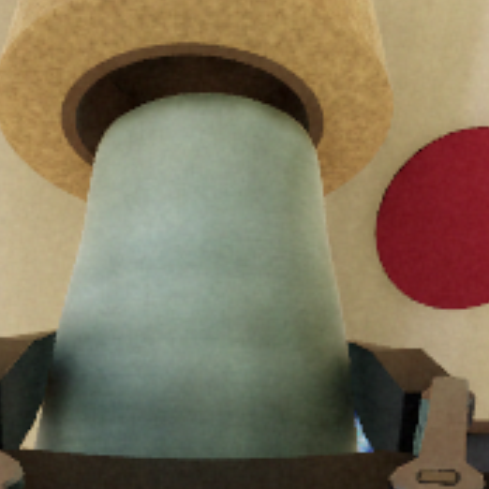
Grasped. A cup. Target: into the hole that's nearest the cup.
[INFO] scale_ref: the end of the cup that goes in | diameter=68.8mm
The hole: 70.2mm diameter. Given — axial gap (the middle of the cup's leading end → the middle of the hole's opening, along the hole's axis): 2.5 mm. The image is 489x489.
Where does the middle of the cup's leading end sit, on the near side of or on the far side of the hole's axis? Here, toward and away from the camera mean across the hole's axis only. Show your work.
Leading end at [206, 152], hole at [191, 132]
Gap along the axis ≈ 2.5 mm
Pushed straight in, it lands at [206, 145]
Its miss has a component of 13.1 px to the far side
Scale that way ≈ 1.87 px/mm
Offset = 13.1 / 1.87 = 7.0 mm
So: Far side
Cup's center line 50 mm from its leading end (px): [202, 306]
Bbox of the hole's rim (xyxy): [75, 55, 309, 190]
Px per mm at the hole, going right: 3.3
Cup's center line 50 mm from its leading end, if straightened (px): [202, 306]
